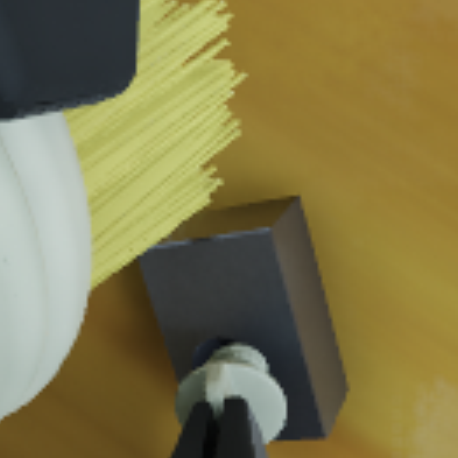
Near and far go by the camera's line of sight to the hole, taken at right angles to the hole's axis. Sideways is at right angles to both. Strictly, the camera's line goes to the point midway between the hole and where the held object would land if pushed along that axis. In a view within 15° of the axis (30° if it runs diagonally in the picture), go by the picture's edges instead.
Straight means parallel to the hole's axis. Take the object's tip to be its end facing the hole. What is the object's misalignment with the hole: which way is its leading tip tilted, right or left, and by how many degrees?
Left, 13 degrees
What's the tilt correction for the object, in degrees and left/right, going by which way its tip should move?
13° right
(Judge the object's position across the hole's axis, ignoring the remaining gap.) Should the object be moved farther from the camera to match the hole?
Yes
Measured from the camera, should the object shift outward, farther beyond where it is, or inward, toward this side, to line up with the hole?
Outward
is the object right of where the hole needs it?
yes
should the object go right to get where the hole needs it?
no
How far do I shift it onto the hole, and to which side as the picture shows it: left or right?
2 mm to the left
